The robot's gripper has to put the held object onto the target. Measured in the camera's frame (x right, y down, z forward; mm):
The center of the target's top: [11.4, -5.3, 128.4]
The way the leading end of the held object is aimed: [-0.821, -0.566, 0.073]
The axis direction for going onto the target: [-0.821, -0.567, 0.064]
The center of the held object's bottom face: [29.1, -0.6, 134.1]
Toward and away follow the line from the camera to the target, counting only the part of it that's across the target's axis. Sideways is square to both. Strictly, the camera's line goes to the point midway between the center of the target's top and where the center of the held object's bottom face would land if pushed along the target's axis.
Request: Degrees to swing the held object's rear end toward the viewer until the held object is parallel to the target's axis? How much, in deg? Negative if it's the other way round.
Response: -1
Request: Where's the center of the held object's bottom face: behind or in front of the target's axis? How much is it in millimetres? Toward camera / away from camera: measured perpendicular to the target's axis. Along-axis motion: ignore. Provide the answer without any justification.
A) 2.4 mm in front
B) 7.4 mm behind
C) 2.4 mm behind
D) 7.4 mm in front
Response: B
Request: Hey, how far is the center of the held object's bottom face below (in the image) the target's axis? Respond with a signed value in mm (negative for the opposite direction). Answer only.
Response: -5.4
